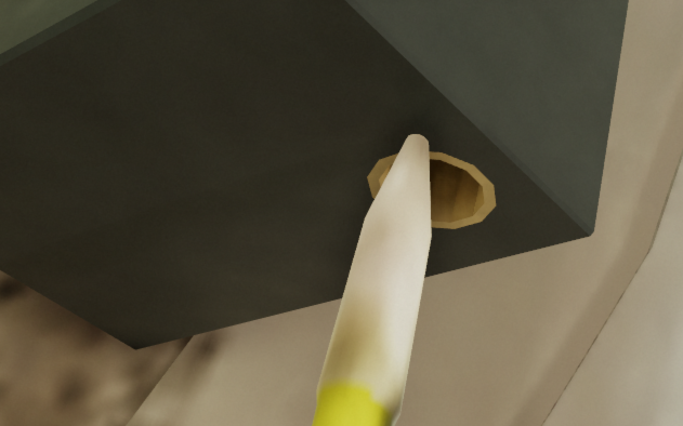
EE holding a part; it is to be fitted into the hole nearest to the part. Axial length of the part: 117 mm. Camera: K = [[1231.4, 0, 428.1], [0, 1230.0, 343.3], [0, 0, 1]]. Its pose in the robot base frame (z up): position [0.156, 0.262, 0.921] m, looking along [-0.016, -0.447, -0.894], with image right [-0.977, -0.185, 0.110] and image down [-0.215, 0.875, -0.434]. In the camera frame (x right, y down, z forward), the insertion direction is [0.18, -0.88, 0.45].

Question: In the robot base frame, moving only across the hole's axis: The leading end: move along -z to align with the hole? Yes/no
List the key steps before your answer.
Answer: Move right ≈ 2.1 mm, along [-1.00, 0.00, -0.02]
Move to the far side ≈ 7.9 mm, along [0.02, 0.00, -1.00]
z: 2.1 × -0.02 + 7.9 × -1.0 = -7.9 mm
Answer: Yes
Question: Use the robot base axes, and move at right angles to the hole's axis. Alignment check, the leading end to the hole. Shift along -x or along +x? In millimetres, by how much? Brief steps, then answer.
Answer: Move right ≈ 2.1 mm, along [-1.00, 0.00, -0.02]
Move to the far side ≈ 7.9 mm, along [0.02, 0.00, -1.00]
x: 2.1 × -1.0 + 7.9 × 0.02 = -1.9 mm
Answer: -x, 1.9 mm
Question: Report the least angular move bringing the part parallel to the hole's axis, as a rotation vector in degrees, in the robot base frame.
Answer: [0, 0, 0]
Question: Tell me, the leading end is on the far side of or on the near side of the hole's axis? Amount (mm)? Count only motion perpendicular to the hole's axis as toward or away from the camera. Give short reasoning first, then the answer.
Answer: Leading end at (417, 141), hole at (431, 191)
Gap along the axis ≈ 0.8 mm
Pushed straight in, it lands at (419, 133)
Its miss has a component of 53.6 px to the near side
Scale that way ≈ 6.82 px/mm
Offset = 53.6 / 6.82 = 7.9 mm
Answer: Near side, 7.9 mm
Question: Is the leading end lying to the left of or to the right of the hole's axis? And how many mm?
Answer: Left, 2.1 mm
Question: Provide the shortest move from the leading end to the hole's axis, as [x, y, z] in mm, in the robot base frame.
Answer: [-1.9, 0.0, -7.9]
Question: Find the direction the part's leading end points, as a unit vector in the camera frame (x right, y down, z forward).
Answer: [0.18, -0.88, 0.44]
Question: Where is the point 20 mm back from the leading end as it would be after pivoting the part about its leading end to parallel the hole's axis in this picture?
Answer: (366, 358)
